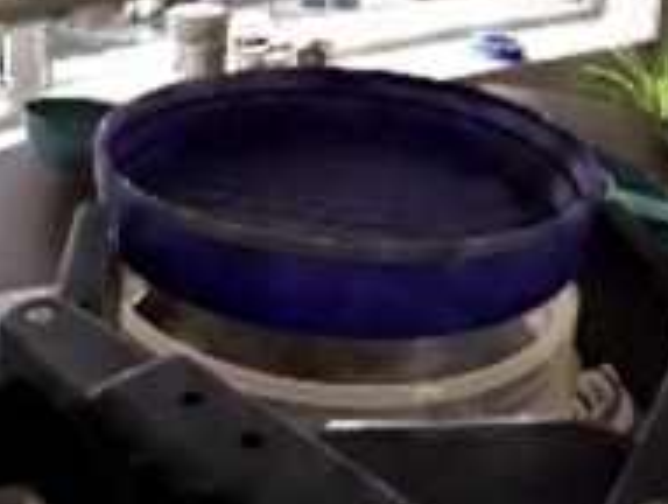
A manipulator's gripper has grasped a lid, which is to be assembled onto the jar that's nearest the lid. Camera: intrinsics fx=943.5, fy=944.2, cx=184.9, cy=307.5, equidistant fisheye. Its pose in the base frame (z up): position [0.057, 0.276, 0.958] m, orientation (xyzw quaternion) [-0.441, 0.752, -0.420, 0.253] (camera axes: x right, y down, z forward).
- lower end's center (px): (343, 215)
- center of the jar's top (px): (340, 248)
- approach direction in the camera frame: [0.01, 0.85, 0.52]
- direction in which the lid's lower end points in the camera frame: [0.01, 0.86, 0.50]
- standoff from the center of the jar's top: 4.3 mm
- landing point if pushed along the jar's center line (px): (341, 236)

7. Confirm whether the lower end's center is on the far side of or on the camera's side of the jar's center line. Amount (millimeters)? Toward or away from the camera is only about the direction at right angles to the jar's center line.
5.3 mm to the far side

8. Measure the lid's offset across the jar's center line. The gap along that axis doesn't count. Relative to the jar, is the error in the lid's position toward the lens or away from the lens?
Away from the lens

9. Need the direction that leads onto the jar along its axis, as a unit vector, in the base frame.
[0.00, 0.00, -1.00]

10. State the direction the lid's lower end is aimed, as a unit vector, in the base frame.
[-0.02, 0.01, -1.00]

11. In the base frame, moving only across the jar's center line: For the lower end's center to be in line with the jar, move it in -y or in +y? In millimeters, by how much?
3.4 mm +y

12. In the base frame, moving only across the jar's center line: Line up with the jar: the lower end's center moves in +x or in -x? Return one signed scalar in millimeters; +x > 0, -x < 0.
-4.1

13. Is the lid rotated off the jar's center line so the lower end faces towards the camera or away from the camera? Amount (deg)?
1 degree towards
